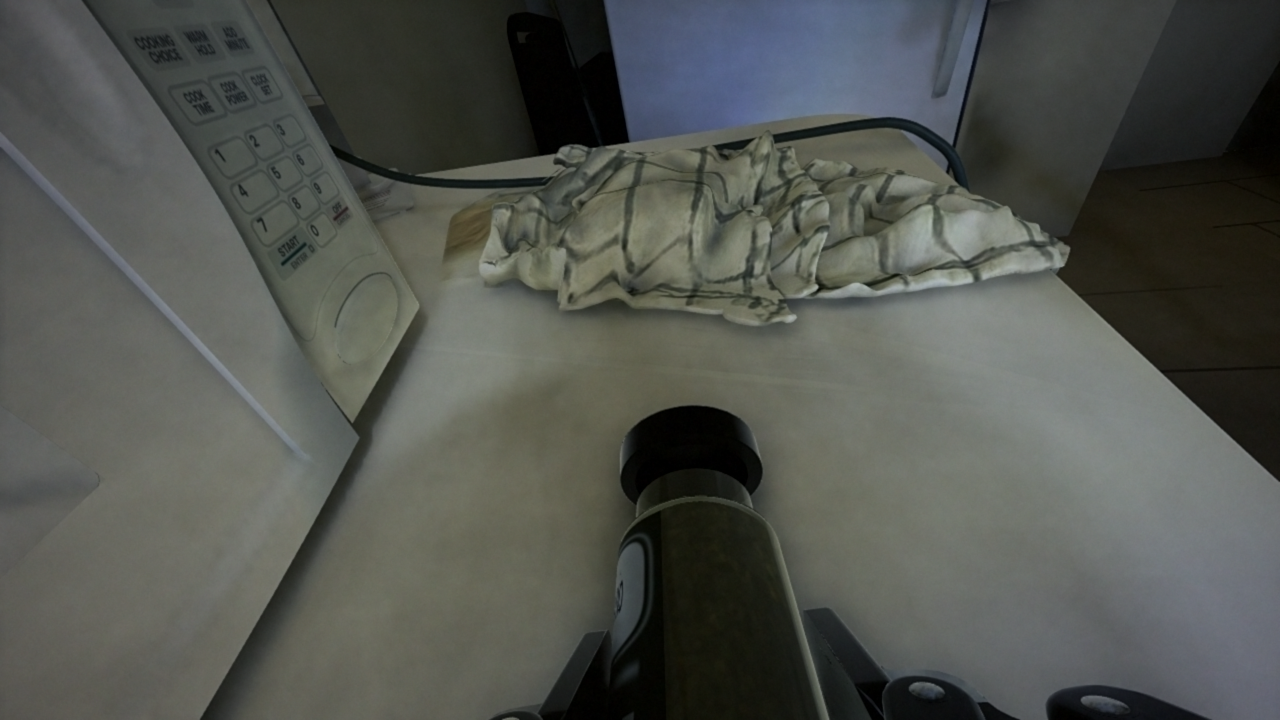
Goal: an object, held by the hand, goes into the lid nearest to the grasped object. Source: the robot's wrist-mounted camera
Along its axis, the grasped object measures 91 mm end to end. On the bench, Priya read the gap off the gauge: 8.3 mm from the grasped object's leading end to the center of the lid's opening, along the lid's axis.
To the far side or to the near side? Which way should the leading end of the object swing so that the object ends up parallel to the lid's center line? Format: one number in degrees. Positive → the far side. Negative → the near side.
-9
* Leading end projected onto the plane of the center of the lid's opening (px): x=690, y=486
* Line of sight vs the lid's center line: 55 degrees
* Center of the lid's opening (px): x=691, y=480
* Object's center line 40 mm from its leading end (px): x=708, y=651
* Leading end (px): x=693, y=510
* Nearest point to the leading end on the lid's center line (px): x=694, y=504
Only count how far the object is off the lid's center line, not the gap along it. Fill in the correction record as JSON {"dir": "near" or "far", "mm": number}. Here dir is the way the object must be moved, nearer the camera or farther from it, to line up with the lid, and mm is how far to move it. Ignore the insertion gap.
{"dir": "near", "mm": 3}
